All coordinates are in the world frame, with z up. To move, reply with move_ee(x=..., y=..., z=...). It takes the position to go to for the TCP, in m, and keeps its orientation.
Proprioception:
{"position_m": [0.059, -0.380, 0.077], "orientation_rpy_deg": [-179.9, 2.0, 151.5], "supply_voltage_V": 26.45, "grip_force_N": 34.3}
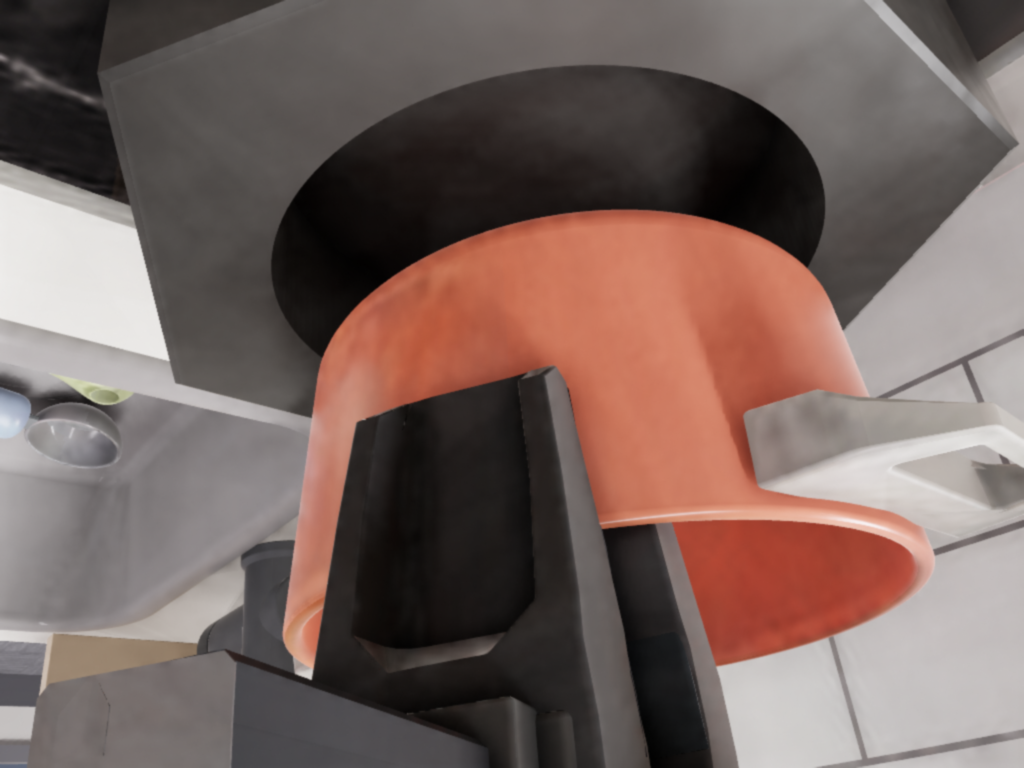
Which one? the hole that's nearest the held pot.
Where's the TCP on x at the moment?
0.059 m
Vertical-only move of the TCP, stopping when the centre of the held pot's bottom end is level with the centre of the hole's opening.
move_ee(x=0.059, y=-0.380, z=0.068)
